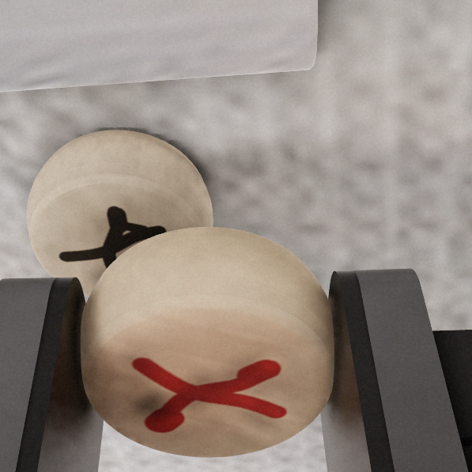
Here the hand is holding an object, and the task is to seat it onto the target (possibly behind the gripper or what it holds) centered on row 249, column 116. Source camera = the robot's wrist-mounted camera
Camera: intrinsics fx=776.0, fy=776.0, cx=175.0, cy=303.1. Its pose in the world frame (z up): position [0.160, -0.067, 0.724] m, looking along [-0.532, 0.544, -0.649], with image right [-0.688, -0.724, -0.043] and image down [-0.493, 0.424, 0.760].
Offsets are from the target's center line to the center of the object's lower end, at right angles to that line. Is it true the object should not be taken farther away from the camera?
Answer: No

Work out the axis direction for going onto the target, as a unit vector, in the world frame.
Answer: [0.00, 0.00, -1.00]

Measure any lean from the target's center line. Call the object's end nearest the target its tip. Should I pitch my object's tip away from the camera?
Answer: No.

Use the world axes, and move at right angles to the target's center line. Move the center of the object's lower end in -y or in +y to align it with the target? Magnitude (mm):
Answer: 17.3 mm +y

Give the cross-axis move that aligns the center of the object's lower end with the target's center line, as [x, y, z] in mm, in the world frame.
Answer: [-0.8, 17.3, 0.0]

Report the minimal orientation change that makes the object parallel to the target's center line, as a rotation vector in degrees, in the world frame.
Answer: [-3, -2, 0]

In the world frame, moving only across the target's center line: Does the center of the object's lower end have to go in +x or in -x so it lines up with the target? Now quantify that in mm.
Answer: 0.8 mm -x
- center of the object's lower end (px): (207, 307)
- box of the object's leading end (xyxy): [92, 219, 324, 379]
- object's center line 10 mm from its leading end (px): (207, 384)
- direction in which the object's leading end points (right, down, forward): [0.03, -0.72, 0.70]
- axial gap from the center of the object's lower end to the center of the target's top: 20.1 mm
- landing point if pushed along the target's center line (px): (210, 179)
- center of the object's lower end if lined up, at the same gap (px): (100, 373)
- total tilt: 4°
